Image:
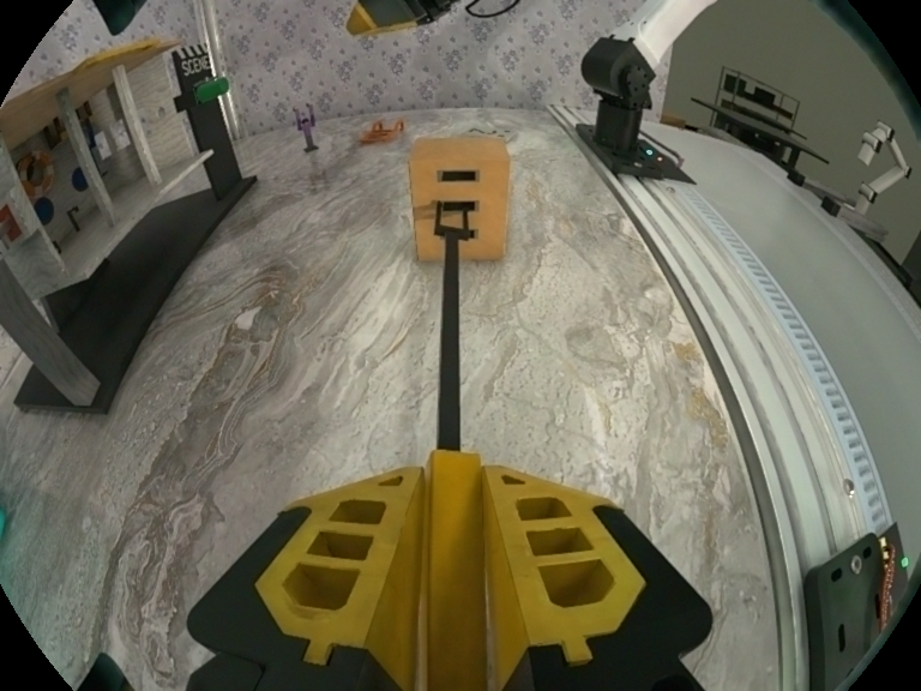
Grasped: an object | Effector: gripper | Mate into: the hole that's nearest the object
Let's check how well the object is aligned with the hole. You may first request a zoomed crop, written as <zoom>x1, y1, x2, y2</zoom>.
<zoom>400, 170, 520, 290</zoom>
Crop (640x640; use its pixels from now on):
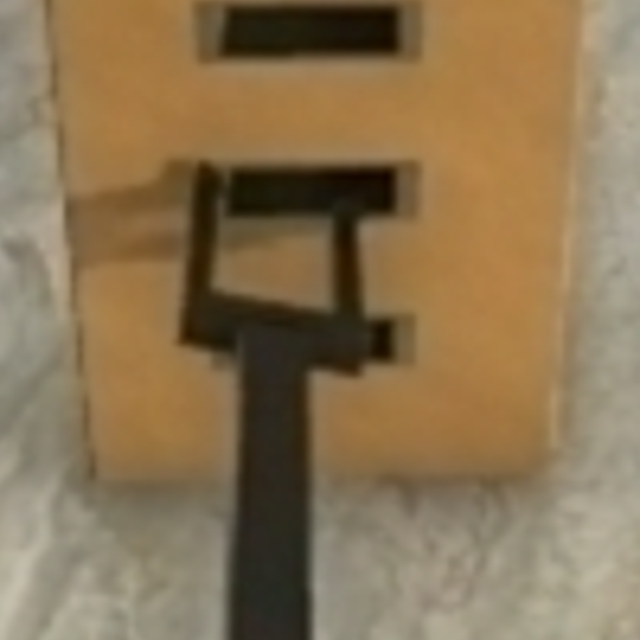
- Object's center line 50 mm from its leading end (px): [271, 425]
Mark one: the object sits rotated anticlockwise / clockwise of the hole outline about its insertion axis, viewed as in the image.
clockwise
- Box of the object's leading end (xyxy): [189, 158, 364, 231]
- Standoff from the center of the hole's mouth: 0.5 mm
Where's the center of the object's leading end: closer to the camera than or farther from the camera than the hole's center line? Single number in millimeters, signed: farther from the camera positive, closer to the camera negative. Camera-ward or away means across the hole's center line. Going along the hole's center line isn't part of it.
0.2
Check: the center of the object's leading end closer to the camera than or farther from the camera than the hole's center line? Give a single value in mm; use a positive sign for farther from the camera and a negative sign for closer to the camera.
0.2
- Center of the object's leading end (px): [276, 194]
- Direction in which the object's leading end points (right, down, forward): [-0.01, -0.75, 0.66]
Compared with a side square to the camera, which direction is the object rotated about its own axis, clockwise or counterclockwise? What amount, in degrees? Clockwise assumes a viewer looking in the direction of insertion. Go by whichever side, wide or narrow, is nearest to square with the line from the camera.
Clockwise, 11 degrees
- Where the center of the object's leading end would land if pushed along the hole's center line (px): [276, 193]
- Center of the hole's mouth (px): [311, 191]
